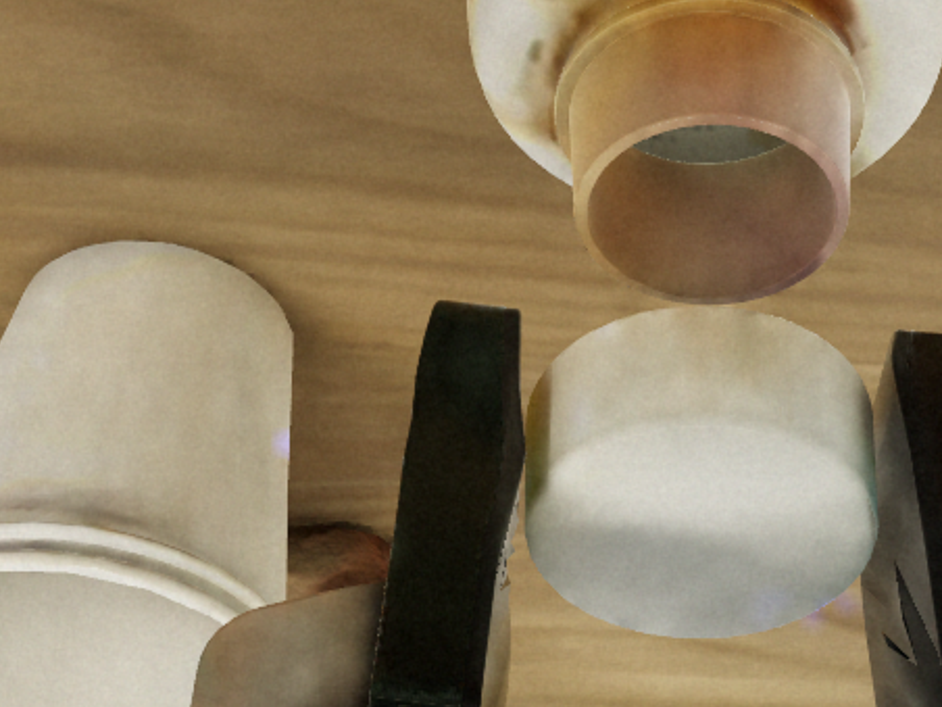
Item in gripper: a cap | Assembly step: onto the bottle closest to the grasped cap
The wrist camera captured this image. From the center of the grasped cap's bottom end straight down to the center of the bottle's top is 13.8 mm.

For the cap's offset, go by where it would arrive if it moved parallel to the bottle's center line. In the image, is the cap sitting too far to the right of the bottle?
No

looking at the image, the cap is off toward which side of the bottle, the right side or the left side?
the left side

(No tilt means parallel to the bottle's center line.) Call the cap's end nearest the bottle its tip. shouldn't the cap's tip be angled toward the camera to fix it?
yes

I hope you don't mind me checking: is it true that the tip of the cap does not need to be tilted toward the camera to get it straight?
No

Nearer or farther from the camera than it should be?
farther

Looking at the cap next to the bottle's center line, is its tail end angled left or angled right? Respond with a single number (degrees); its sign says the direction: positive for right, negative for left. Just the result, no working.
0
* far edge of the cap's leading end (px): [701, 527]
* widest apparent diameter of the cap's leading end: 345 px
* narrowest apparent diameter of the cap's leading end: 226 px
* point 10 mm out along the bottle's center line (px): [713, 310]
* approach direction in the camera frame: [0.03, -0.73, 0.68]
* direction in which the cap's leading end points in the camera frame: [0.03, -0.69, 0.72]
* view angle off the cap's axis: 50 degrees
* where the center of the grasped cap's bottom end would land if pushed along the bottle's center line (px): [695, 290]
